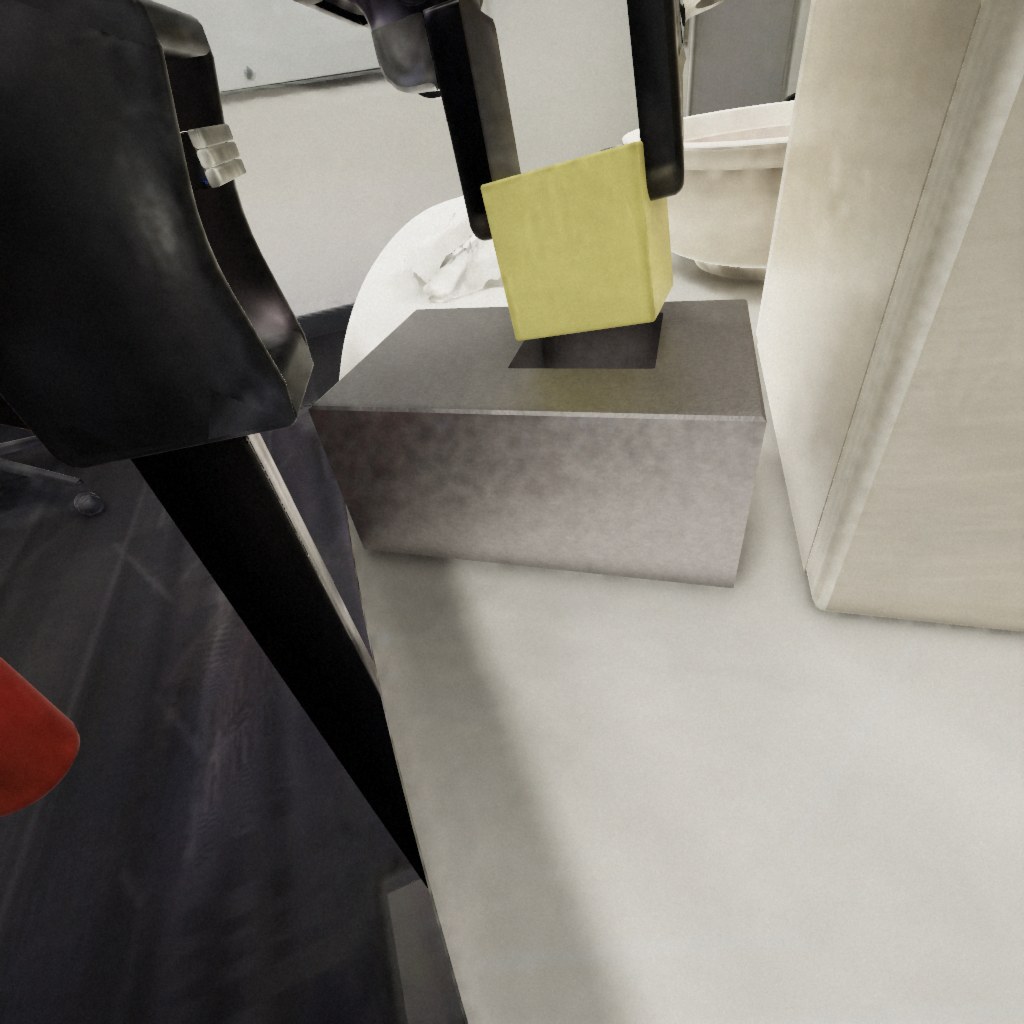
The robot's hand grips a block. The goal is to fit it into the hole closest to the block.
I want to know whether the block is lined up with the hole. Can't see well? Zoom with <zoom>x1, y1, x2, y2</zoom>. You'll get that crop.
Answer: <zoom>470, 120, 780, 430</zoom>
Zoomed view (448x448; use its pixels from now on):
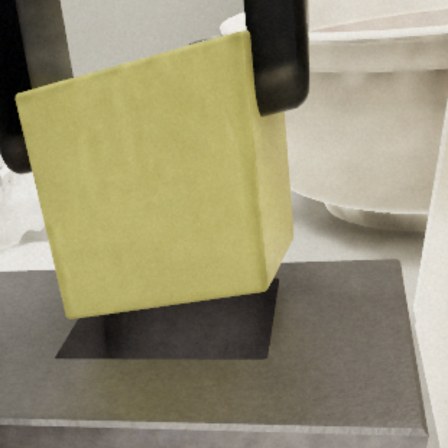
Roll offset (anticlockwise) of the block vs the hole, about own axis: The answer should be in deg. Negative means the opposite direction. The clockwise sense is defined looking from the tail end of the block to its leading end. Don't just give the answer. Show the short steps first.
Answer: Across its leading end, its midline runs from (96, 292) to (282, 263)
Matched to the hole, that would run from (94, 294) to (283, 261)
So it's rolled about 4° clockwise
Final answer: -4
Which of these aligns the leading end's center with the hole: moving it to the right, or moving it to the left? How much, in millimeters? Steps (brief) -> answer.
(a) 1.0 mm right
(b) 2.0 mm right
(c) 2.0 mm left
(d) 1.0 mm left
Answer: Leading end at (184, 278), hole at (173, 316)
Gap along the axis ≈ 5.6 mm
Pushed straight in, it lands at (185, 313)
Its miss has a component of 12.5 px to the right
Scale that way ≈ 6.29 px/mm
Offset = 12.5 / 6.29 = 2.0 mm
Final answer: c
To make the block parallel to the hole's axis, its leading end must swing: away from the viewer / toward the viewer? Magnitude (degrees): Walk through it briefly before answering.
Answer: If it were straight, the block would be seen about 70° from end-on
It's seen about 77° from end-on
Its tail end leans 77 - 70 = 7° away from the viewer, so its leading end points toward the viewer
Final answer: 7° away
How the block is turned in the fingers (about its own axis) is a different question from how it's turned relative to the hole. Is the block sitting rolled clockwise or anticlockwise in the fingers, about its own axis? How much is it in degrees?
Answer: 5° clockwise
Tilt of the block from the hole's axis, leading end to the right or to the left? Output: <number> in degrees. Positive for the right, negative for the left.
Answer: 7
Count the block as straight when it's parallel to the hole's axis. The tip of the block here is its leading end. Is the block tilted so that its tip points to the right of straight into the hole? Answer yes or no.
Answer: yes
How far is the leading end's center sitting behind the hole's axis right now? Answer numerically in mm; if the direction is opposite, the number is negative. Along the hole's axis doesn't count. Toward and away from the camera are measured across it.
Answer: 0.8
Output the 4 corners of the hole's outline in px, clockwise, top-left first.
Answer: (100, 282), (279, 278), (267, 359), (53, 359)
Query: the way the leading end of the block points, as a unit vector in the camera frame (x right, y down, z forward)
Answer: [0.23, 0.83, 0.50]
